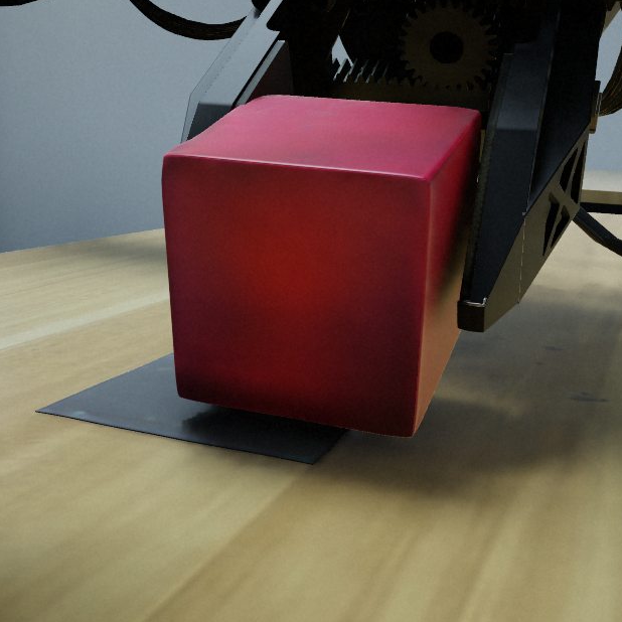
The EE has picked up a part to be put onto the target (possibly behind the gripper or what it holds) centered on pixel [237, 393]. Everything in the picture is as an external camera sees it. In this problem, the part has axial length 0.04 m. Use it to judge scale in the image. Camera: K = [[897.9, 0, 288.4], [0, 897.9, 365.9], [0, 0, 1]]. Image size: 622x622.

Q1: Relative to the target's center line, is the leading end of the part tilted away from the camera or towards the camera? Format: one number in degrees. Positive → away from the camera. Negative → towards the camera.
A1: 15

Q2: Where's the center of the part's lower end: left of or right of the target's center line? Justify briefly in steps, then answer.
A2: Leading end at (328, 361), target at (237, 393)
Gap along the axis ≈ 8.2 mm
Pushed straight on, it lands at (325, 407)
Its miss has a component of 89.3 px right
Scale that way ≈ 5.65 px/mm
Offset = 89.3 / 5.65 = 15.8 mm
Answer: Right

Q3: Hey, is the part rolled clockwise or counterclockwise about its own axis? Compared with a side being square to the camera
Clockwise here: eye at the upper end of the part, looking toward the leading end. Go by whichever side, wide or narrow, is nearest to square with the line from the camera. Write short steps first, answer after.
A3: Across its leading end, its midline runs from (224, 344) to (441, 379)
Square to the camera, that would run from (214, 361) to (443, 361)
So it's rolled about 18° clockwise
Answer: Clockwise

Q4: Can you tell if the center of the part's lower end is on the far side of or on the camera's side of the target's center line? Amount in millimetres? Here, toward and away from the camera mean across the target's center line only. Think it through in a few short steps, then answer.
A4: Leading end at (328, 361), target at (237, 393)
Gap along the axis ≈ 8.2 mm
Pushed straight on, it lands at (325, 407)
Its miss has a component of 9.1 px towards the camera
Scale that way ≈ 1.6 px/mm
Offset = 9.1 / 1.6 = 5.7 mm
Answer: Camera's side, 5.7 mm

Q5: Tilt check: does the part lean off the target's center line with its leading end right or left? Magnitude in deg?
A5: Right, 4°
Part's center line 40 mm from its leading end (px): (329, 128)
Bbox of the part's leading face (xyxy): [173, 300, 464, 443]
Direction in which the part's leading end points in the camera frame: [0.02, 0.87, 0.49]
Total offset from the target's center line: 16.8 mm
